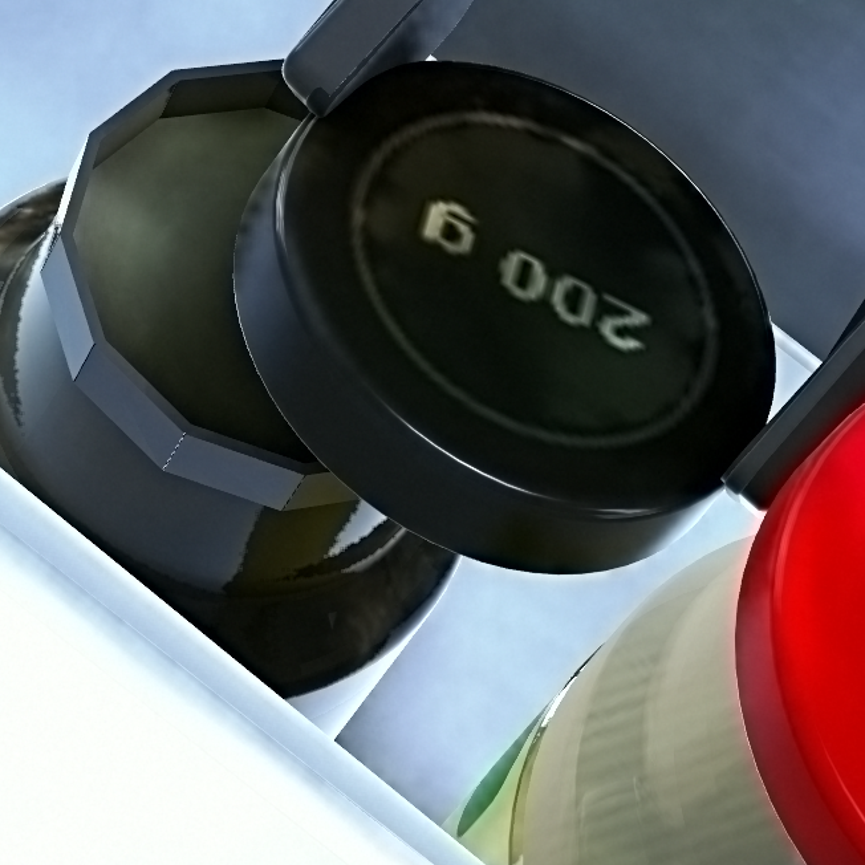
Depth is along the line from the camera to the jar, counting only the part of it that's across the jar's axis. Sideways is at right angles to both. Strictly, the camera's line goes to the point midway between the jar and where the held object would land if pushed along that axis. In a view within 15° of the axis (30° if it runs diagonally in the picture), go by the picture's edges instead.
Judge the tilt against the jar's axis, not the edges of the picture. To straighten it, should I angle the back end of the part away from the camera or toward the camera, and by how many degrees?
Toward the camera, 10 degrees
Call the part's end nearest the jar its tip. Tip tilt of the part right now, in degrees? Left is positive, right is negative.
+2°
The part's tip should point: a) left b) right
b
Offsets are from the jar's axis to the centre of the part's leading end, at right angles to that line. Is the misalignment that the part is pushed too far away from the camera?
No
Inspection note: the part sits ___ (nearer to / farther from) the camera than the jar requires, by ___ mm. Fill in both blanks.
Nearer to, 6 mm
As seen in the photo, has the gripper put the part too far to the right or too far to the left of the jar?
It has put it too far to the right.
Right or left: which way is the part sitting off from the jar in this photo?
right
